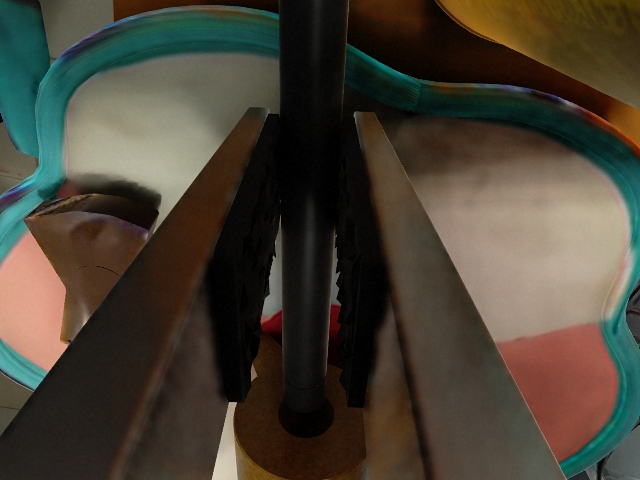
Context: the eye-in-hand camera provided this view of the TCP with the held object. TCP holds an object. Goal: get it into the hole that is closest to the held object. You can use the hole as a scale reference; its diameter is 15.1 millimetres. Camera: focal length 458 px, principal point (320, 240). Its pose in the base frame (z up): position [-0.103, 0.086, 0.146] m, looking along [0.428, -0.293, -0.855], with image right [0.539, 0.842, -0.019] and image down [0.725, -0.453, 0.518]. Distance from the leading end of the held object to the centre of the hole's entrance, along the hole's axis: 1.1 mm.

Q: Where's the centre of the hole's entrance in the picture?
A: (306, 412)
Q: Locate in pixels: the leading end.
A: (303, 396)
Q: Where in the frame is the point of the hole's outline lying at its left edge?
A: (277, 411)
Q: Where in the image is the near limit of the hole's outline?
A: (305, 438)
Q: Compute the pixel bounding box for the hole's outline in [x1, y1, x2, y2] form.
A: [278, 390, 334, 437]
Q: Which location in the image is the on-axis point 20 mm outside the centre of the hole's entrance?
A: (308, 359)
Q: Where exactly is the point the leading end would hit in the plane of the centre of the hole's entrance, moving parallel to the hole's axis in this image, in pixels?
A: (303, 398)
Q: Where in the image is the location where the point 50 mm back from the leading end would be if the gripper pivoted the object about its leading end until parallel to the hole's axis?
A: (310, 241)
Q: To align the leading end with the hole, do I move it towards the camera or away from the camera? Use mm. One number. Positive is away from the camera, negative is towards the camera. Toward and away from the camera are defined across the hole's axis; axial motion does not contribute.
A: -4.6
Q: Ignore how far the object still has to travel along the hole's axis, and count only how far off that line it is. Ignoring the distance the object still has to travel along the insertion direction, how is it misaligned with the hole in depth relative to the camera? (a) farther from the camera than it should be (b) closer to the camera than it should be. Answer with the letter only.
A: a
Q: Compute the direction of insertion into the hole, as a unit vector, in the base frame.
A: [0.82, -0.58, 0.00]
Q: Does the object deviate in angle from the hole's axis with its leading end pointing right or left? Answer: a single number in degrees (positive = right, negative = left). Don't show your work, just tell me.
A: +0.7
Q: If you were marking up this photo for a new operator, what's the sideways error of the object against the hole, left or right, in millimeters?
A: Left, 0.8 mm
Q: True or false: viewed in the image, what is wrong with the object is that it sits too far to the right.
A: False
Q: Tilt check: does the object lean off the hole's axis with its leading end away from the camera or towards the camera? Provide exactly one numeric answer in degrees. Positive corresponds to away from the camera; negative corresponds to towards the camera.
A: +1.3
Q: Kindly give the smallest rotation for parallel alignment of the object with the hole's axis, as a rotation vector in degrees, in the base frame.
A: [-1, -1, -1]
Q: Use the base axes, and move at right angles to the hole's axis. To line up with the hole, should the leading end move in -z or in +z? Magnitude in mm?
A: +z, 4.6 mm
